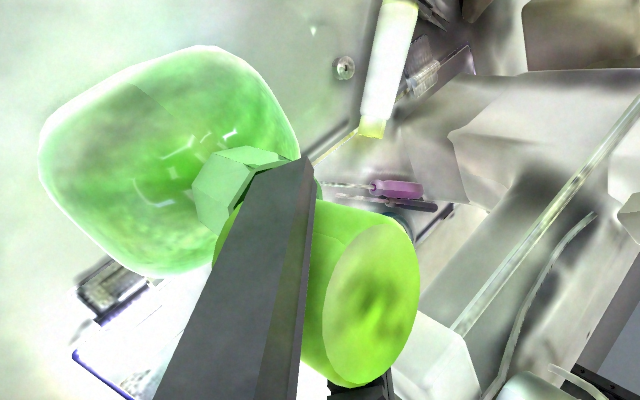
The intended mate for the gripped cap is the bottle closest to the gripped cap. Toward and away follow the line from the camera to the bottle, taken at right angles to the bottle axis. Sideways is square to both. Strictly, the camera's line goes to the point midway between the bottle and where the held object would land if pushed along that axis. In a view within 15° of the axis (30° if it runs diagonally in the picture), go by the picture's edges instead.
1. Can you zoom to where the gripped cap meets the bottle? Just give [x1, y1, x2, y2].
[100, 60, 440, 400]
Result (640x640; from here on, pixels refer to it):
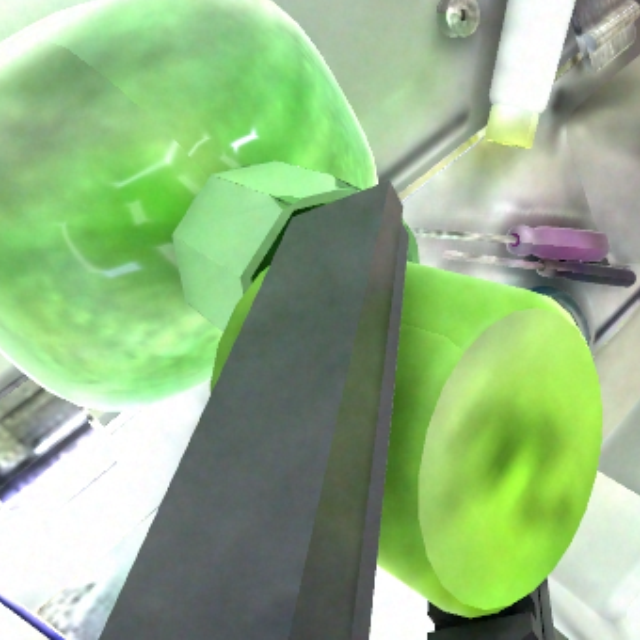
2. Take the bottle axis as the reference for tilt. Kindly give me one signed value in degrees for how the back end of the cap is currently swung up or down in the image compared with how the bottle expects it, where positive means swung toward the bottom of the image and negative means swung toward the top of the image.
-12°
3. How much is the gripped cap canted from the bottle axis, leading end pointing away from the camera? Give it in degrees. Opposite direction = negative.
-2
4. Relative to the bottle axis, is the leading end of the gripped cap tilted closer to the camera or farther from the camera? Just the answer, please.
closer
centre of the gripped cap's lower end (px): [329, 372]
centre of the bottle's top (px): [340, 288]
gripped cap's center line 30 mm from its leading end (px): [504, 424]
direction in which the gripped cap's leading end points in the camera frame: [-0.70, -0.07, 0.71]
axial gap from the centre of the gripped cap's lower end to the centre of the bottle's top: 7.4 mm
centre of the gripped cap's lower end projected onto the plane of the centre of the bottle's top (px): [304, 354]
